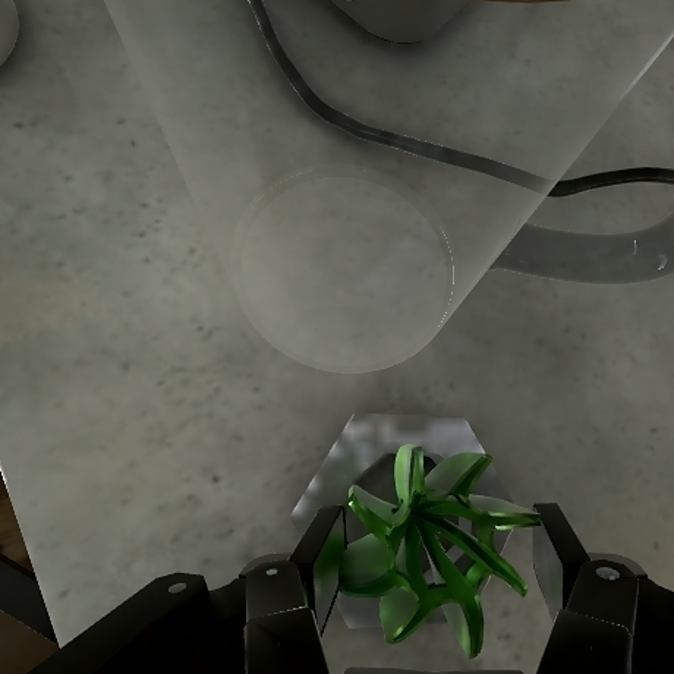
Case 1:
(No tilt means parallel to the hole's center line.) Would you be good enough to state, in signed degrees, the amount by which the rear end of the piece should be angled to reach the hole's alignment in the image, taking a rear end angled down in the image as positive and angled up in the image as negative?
-9.0°
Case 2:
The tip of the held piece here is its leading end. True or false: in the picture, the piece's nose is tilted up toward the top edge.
True
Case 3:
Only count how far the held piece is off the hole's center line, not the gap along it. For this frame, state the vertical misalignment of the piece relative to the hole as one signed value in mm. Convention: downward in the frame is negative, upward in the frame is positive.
+1 mm
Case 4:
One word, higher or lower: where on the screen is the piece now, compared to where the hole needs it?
higher
